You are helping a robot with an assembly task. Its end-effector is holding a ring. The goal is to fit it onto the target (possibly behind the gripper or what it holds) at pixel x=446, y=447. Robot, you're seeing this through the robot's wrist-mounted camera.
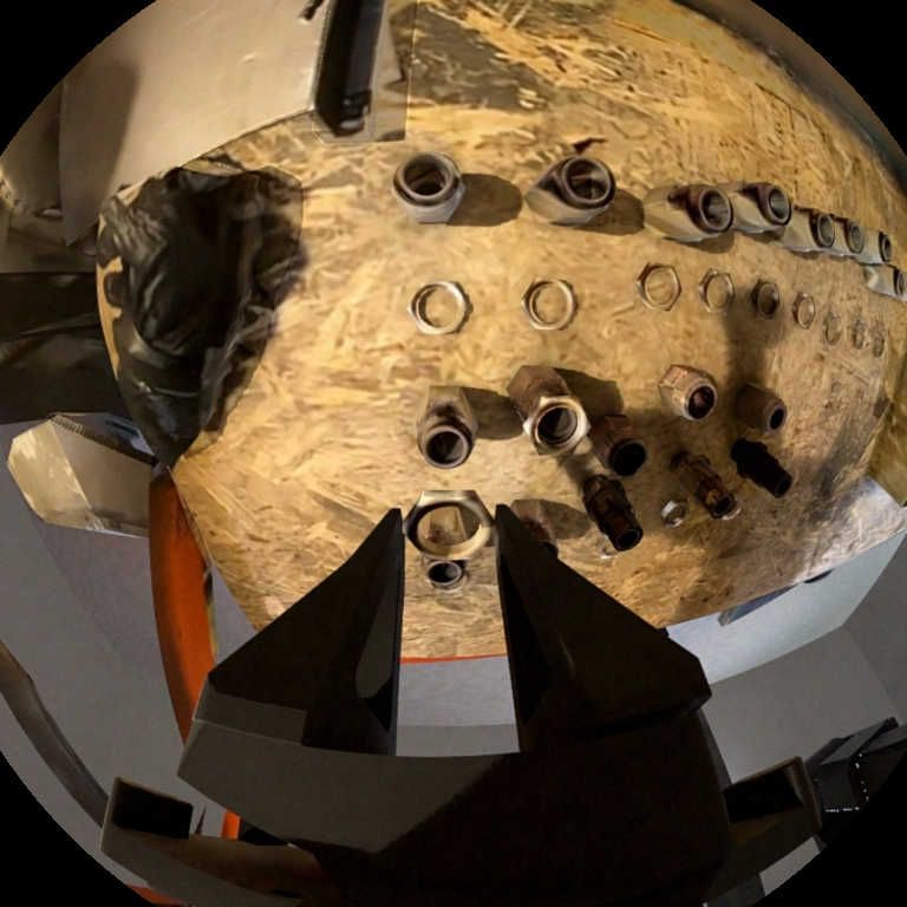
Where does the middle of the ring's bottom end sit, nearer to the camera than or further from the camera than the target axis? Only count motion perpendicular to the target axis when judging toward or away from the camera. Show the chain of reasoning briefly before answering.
Leading end at [449, 523], target at [446, 447]
Gap along the axis ≈ 47.8 mm
Pushed straight on, it lands at [445, 451]
Its miss has a component of 3.8 px further from the camera
Scale that way ≈ 2.14 px/mm
Offset = 3.8 / 2.14 = 1.8 mm
=> Further
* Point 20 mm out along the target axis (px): [448, 471]
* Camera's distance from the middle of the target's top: 15.5 cm
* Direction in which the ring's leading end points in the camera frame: [-0.03, -0.50, 0.87]
